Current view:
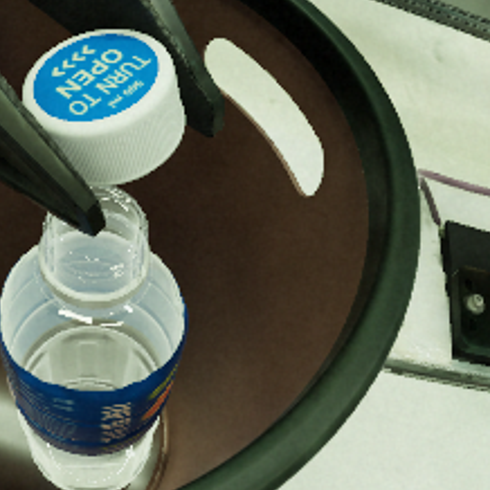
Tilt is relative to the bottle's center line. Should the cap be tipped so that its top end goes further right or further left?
right
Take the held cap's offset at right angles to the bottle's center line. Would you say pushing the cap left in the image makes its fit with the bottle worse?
No
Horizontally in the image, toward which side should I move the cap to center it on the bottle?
The left.
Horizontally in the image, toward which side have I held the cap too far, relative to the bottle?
The right.
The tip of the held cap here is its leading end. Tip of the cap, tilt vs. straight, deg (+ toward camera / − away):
-4°
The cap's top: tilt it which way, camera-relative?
Away from the camera.
